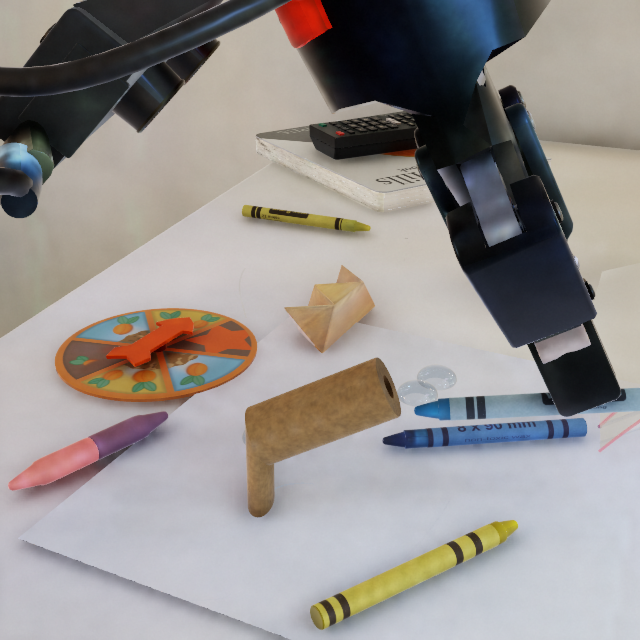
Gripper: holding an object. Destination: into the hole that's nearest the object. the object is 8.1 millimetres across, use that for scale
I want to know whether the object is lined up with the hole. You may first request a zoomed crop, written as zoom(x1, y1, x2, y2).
zoom(360, 280, 530, 450)
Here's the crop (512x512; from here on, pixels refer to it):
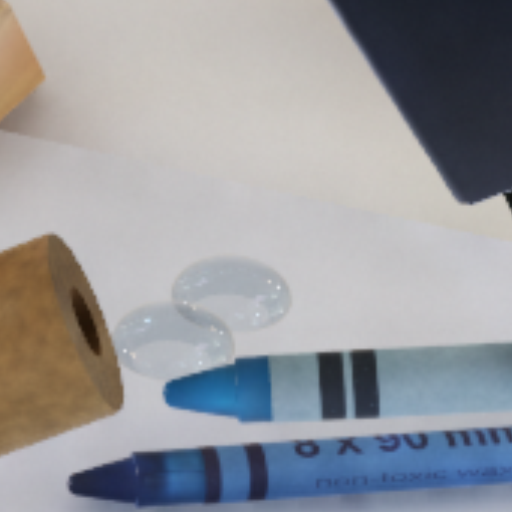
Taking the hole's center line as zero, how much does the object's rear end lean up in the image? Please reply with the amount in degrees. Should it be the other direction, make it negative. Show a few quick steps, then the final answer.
Leading end at (162, 394)
30 mm back along its center line: (421, 381)
If it were straight, that would be at (403, 305)
The difference has a component of 78.7 px down in the image
At about 8.74 px/mm, that's 78.7 / 8.74 = 9.0 mm
Its rear end leans asin(9.0 / 30) = 17° that way, so its leading end points up in the image
Final answer: -17
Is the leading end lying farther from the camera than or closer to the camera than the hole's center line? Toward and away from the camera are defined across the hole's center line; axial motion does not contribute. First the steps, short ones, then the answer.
Leading end at (162, 394), hole at (85, 321)
Gap along the axis ≈ 4.8 mm
Pushed straight in, it lands at (125, 408)
Its miss has a component of 6.0 px farther from the camera
Scale that way ≈ 1.73 px/mm
Offset = 6.0 / 1.73 = 3.5 mm
Final answer: Farther
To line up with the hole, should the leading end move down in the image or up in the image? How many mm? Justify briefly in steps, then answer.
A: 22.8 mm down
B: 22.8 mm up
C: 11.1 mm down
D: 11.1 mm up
Leading end at (162, 394), hole at (85, 321)
Gap along the axis ≈ 4.8 mm
Pushed straight in, it lands at (125, 408)
Its miss has a component of 95.0 px down in the image
Scale that way ≈ 8.57 px/mm
Offset = 95.0 / 8.57 = 11.1 mm
Final answer: D
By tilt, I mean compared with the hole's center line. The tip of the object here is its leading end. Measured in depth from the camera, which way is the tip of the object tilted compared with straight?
Toward the camera
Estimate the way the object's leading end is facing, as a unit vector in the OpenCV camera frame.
[-0.99, 0.06, 0.12]
